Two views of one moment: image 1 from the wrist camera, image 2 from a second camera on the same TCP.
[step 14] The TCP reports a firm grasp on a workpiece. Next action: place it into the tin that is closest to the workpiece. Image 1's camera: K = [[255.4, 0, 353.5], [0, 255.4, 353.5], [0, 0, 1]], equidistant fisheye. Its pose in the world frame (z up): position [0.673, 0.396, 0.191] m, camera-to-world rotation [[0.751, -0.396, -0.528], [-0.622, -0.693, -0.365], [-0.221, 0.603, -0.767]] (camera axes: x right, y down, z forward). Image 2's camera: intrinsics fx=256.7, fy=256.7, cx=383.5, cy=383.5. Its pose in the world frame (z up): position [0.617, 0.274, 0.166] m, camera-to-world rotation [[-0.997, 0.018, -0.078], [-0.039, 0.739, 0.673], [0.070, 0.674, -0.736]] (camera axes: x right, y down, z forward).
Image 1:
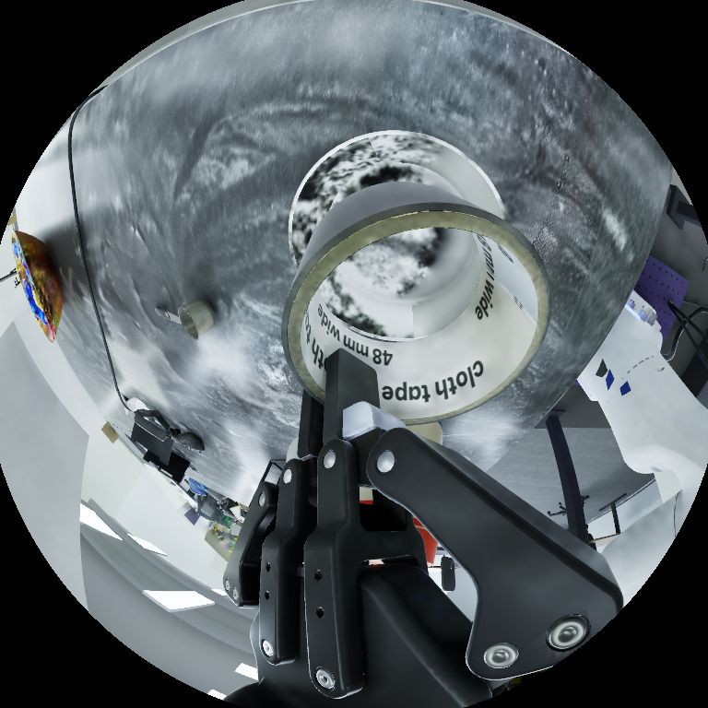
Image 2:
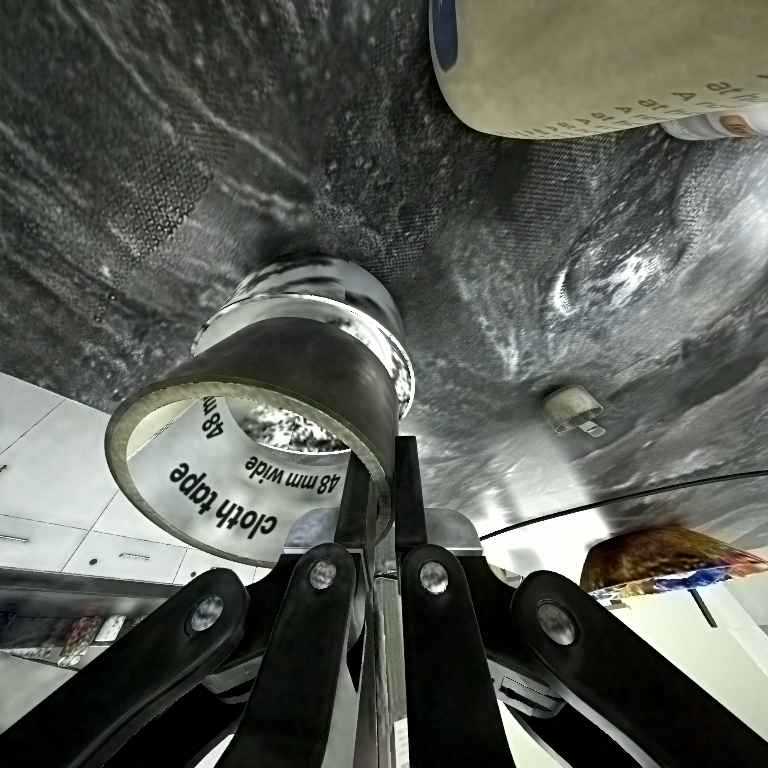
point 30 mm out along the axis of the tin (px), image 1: [390, 261]
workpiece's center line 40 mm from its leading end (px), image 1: [422, 332]
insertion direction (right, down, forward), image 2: [-0.07, -0.67, 0.74]
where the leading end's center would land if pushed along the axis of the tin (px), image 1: [404, 265]
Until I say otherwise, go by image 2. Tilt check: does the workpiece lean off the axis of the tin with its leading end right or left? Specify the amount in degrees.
right, 10°
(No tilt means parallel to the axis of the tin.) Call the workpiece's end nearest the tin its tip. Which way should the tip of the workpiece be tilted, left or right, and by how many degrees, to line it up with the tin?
Left, 10 degrees
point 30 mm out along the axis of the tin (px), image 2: [301, 440]
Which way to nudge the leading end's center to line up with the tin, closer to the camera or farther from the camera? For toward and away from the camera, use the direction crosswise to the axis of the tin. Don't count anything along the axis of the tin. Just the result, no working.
farther
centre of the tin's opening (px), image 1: [396, 244]
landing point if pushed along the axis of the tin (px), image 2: [312, 381]
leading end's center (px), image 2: [306, 408]
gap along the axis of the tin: 20 mm
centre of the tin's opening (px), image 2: [310, 396]
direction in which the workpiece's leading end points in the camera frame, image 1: [-0.01, -0.68, 0.73]
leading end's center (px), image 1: [402, 277]
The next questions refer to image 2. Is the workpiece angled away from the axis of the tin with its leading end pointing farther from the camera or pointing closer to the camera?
farther
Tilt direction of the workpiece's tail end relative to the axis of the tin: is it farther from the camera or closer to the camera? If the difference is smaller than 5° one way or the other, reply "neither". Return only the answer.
closer
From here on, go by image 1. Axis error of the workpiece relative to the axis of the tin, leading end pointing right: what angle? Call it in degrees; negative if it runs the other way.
-14
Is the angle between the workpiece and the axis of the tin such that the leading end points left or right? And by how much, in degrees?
left, 14°
